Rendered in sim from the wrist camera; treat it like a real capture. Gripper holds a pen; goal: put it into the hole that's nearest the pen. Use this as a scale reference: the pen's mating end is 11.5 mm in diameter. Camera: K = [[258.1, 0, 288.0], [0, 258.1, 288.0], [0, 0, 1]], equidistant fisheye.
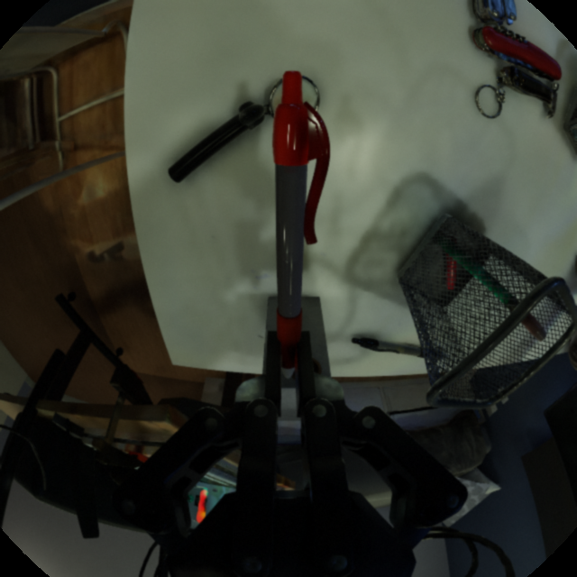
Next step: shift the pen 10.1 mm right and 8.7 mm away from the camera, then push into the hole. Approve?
Not yet. Swing the pen's back end 2 degrees away from the camera, pivoting on its leading end. Then make that move, and guide it straight in.
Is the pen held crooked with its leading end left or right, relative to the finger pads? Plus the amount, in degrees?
0 degrees
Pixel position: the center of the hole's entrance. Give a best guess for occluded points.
(305, 369)
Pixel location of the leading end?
(287, 375)
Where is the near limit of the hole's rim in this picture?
(304, 380)
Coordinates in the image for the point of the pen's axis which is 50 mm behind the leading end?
(289, 316)
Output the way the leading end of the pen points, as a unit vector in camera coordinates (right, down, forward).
[-0.01, 0.76, 0.64]
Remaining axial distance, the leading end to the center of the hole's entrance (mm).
5.0 mm
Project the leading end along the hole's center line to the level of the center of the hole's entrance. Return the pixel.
(287, 380)
